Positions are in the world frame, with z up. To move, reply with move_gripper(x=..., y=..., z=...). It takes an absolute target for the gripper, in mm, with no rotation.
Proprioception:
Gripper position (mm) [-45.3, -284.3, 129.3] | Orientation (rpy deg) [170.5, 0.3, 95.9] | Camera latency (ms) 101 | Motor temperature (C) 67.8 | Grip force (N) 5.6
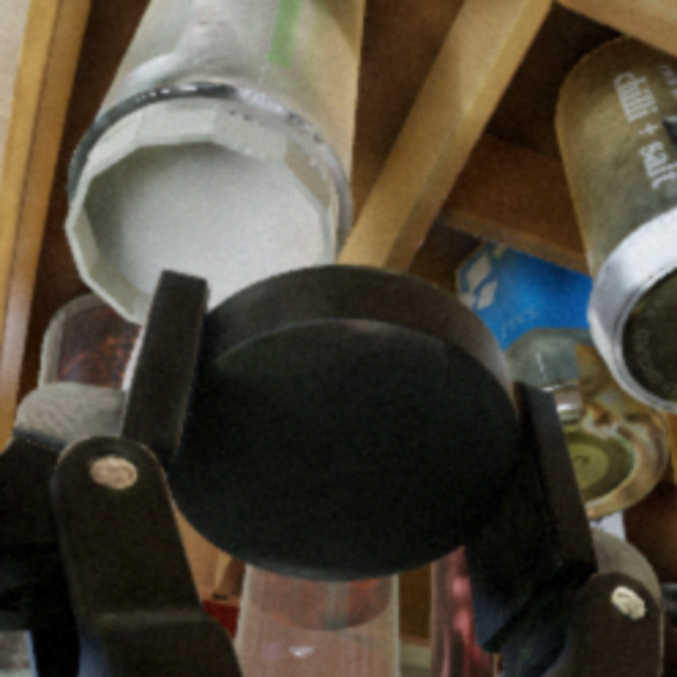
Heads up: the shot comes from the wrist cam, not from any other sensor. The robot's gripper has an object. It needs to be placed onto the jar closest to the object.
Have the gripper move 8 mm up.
move_gripper(x=-45.3, y=-284.3, z=137.3)

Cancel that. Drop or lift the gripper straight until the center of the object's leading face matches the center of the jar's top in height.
move_gripper(x=-45.3, y=-284.3, z=102.3)
